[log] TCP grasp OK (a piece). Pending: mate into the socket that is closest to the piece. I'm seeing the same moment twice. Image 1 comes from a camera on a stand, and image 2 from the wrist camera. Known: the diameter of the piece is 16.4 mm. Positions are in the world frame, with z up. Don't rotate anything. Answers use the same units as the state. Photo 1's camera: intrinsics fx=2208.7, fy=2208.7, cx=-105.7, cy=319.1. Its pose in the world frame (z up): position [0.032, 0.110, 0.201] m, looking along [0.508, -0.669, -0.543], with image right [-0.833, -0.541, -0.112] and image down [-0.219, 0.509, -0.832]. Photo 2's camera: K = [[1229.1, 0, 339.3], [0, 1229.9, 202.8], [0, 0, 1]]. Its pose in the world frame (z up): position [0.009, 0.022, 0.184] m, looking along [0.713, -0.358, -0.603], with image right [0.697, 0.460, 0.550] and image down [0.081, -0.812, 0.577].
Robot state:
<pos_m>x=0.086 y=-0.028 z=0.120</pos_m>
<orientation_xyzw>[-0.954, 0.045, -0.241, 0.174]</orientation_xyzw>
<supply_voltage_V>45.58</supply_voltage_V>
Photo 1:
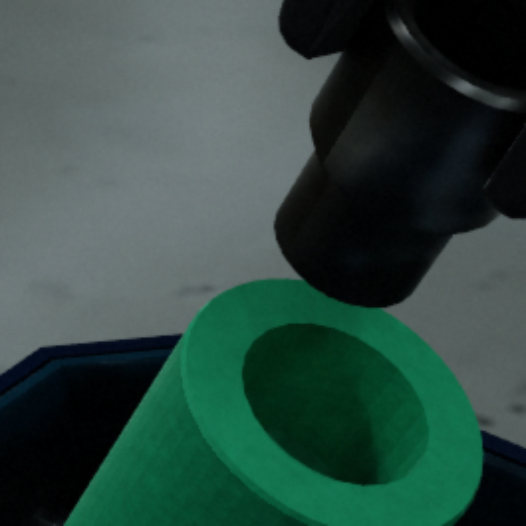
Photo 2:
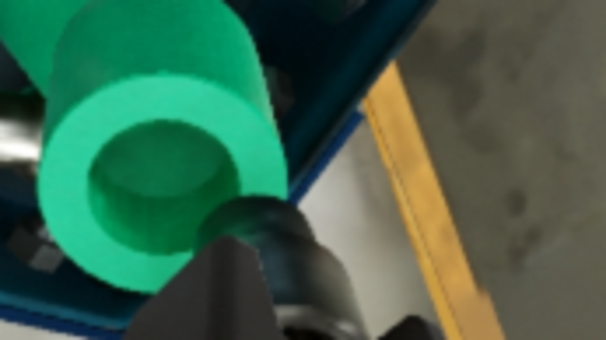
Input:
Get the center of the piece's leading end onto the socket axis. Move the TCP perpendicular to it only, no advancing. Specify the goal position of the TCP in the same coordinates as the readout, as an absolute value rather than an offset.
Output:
x=0.080 y=-0.035 z=0.117
